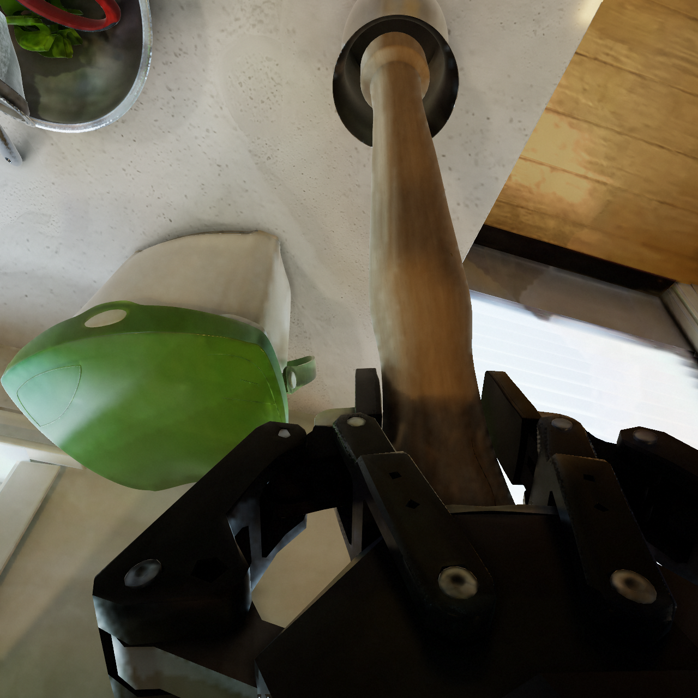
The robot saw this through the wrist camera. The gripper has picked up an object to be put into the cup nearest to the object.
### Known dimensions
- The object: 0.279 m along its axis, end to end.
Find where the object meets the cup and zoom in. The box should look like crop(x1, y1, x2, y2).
crop(290, 0, 560, 270)
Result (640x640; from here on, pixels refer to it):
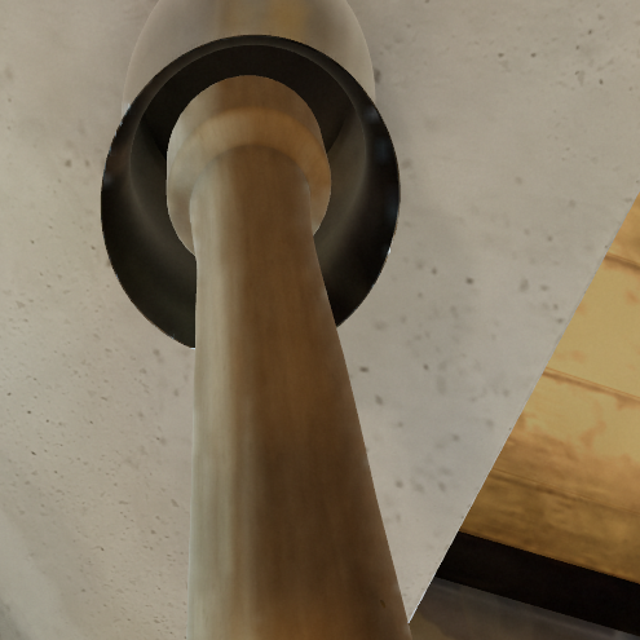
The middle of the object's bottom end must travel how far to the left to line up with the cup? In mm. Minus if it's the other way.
-2.5
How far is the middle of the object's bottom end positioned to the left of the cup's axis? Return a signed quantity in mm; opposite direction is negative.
2.5
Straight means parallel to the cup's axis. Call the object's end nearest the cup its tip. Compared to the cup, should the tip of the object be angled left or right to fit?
Right.
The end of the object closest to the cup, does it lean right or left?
It leans left.
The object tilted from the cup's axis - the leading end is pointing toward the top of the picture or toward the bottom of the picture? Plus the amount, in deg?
11.7° up
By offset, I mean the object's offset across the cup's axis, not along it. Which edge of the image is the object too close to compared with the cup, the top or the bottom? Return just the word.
top
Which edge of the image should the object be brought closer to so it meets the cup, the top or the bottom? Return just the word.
bottom
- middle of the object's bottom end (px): (243, 157)
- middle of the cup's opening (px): (249, 210)
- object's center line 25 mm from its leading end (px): (249, 208)
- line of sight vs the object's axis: 25.4°
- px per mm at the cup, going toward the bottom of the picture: 4.1
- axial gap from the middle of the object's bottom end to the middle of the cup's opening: 10.2 mm
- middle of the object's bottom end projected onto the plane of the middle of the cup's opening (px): (243, 147)
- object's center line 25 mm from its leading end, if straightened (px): (243, 185)
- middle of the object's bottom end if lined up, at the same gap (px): (249, 221)
